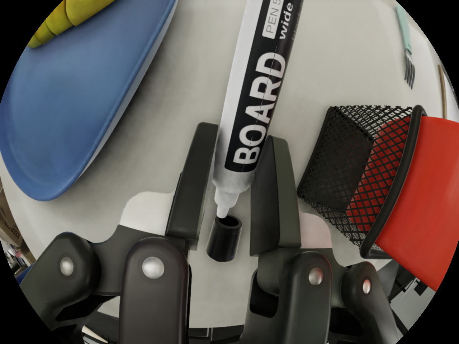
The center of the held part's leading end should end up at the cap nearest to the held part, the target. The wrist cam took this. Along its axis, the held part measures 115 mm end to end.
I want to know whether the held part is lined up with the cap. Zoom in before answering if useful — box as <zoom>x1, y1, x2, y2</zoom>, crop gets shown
<zoom>170, 130, 270, 230</zoom>
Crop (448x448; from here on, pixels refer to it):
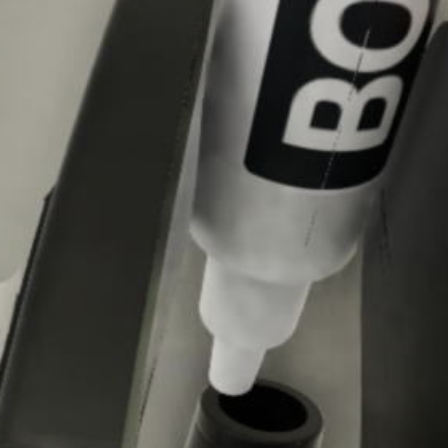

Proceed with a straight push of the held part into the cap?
Not yet. Tilt the held part's back end 2° left and 22° away from the camera, pivoting on its leading end. Shift the held part 4.5 mm right and 1.8 mm away from the camera. Then guide it straight in.
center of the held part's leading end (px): (230, 382)
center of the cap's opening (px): (263, 407)
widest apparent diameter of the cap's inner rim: 91 px
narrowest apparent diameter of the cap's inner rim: 45 px
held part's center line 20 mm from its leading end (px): (262, 257)
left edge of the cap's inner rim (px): (218, 396)
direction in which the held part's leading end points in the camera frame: [-0.19, 0.79, 0.58]
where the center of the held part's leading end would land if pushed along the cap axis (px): (224, 405)
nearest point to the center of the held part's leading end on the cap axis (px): (268, 384)
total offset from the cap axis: 4.8 mm
